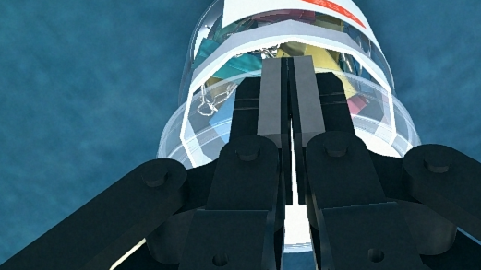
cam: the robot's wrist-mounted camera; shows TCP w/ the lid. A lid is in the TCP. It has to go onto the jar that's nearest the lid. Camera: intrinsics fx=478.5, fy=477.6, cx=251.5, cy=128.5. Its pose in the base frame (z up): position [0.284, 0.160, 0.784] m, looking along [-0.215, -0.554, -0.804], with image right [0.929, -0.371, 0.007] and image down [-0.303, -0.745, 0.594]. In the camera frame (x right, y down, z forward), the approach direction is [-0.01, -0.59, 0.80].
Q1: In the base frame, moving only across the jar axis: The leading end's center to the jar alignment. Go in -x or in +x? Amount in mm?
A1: +x, 1.4 mm
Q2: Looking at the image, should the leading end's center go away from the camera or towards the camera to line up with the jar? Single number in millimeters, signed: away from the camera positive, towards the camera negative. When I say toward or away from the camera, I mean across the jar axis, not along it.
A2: 0.7
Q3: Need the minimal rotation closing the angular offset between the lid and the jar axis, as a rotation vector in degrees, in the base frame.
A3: [-13, 5, 0]
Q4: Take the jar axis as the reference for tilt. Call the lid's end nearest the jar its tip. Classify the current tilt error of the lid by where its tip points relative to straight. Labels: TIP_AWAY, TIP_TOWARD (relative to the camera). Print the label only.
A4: TIP_TOWARD
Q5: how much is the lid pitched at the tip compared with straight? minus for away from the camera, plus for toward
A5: +14.1°
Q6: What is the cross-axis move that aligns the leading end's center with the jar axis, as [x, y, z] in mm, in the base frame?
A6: [1.4, -1.1, 0.0]
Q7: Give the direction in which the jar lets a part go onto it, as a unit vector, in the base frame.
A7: [0.00, 0.00, -1.00]
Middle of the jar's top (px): [287, 136]
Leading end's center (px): [286, 156]
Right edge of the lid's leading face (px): [413, 146]
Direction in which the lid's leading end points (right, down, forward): [-0.02, -0.77, 0.63]
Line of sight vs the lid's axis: 54.2°
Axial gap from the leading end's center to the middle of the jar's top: 14.5 mm
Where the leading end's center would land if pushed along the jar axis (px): [283, 135]
